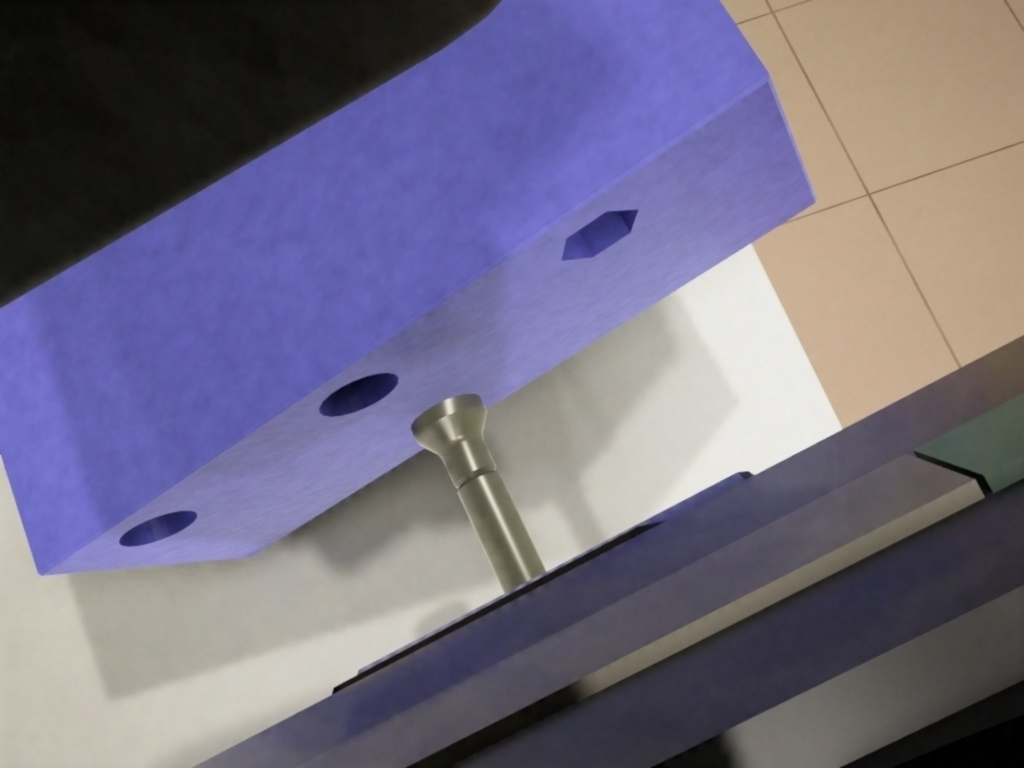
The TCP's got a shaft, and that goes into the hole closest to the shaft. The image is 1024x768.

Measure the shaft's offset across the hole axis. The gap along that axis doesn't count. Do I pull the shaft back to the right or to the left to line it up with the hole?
left

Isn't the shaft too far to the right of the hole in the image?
Yes

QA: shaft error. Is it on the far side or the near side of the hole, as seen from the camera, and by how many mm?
Near side, 0.7 mm

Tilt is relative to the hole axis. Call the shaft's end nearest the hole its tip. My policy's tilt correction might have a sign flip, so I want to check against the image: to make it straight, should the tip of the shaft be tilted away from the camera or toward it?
The tip should be tilted toward the camera.

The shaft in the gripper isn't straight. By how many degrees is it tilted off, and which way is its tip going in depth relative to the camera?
2°, tip away from the camera
